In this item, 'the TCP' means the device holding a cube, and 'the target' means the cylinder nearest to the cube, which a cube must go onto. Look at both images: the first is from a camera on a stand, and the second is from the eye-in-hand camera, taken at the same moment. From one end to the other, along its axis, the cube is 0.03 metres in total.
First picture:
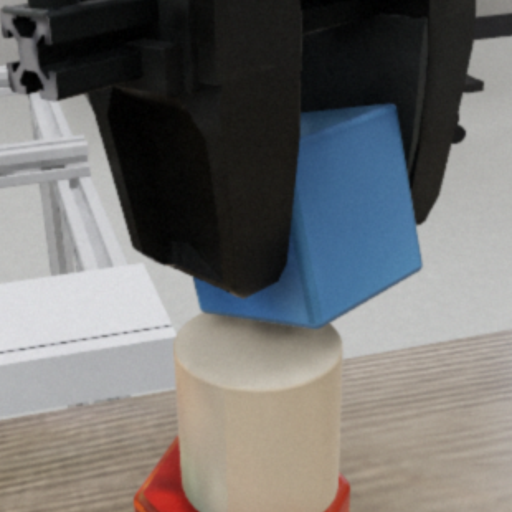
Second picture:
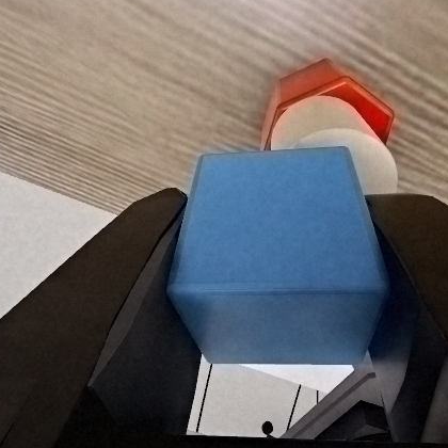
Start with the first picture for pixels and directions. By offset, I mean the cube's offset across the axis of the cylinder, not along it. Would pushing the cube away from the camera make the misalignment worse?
Yes
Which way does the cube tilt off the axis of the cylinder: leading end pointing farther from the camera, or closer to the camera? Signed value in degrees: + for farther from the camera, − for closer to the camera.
-10
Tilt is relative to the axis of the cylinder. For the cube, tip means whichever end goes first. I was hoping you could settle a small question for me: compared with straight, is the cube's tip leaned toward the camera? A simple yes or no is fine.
Yes
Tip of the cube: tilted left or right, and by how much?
Right by 11°
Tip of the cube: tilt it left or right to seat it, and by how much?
Left by 11°
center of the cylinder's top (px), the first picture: (257, 340)
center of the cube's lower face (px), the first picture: (310, 292)
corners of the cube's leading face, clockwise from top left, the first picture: (197, 314), (303, 260), (426, 269), (319, 332)
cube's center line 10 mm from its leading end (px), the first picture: (299, 238)
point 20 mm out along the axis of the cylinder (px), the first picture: (255, 233)
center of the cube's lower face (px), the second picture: (275, 199)
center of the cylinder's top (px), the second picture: (333, 189)
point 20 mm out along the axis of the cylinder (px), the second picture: (351, 245)
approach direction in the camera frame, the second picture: [0.07, -0.50, 0.86]
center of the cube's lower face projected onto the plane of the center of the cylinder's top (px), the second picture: (275, 189)
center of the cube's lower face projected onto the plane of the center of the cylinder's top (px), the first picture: (310, 313)
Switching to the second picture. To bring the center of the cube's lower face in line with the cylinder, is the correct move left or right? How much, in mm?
13 mm right
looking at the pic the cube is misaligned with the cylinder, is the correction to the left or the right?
to the right
